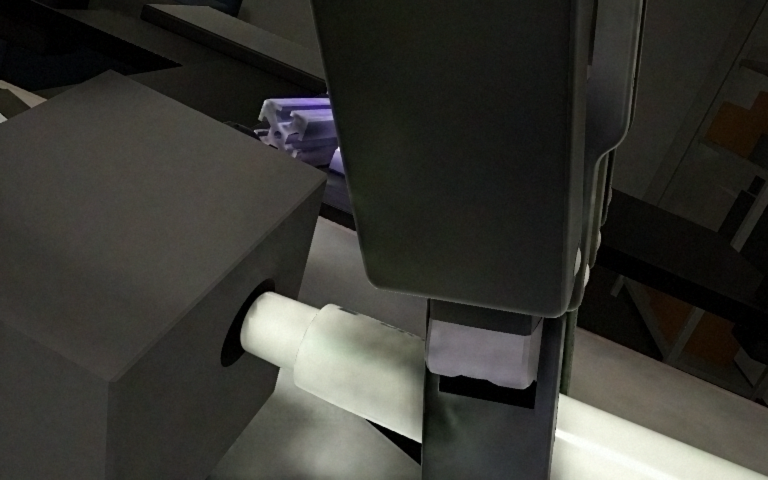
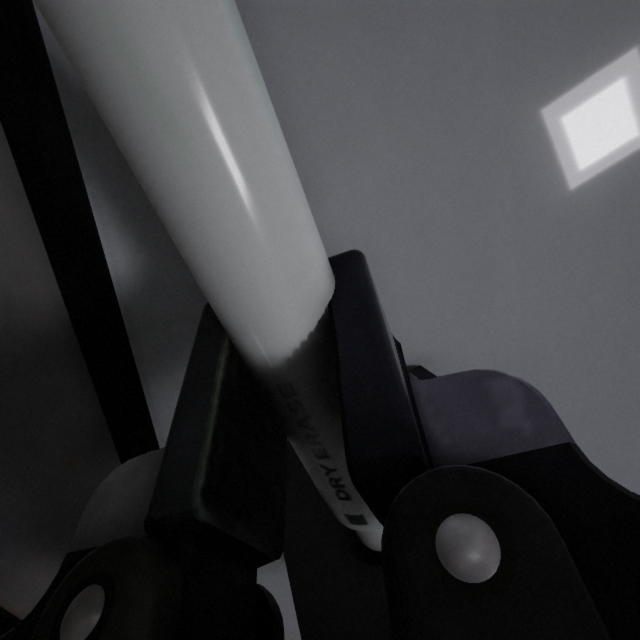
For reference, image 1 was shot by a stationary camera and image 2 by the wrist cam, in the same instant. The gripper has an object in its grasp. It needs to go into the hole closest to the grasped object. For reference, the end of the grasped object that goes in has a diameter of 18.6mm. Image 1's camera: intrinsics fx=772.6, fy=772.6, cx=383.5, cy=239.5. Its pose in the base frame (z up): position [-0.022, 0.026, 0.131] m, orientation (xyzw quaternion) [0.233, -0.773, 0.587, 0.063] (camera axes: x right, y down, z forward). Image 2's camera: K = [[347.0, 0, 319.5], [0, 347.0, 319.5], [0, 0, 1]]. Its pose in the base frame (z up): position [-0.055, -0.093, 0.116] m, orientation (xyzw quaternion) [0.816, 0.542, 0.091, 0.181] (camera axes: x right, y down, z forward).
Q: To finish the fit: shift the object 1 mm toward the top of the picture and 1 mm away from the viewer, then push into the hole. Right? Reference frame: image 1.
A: Not yet. That move goes the wrong way. Swing the object's tail end 5 deg toward the bottom of the picture and 7 deg away from the viewer, pivoting on its leading end. Move the object 1 mm toward the bottom of the picture and 1 mm away from the viewer. Then slide it straight in.
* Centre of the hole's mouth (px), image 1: (248, 322)
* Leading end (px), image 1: (255, 319)
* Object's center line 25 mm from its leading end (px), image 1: (363, 365)
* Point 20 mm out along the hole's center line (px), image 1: (332, 367)
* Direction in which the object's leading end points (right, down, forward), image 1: [-0.90, -0.33, 0.28]
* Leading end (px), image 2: (383, 523)
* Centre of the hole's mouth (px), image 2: (382, 521)
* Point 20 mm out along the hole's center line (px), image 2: (353, 464)
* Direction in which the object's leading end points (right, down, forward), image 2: [0.34, 0.81, 0.47]
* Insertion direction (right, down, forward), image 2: [0.40, 0.85, 0.34]
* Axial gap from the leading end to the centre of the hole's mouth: 1 mm
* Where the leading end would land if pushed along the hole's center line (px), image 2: (384, 527)
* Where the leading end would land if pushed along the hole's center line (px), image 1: (250, 316)
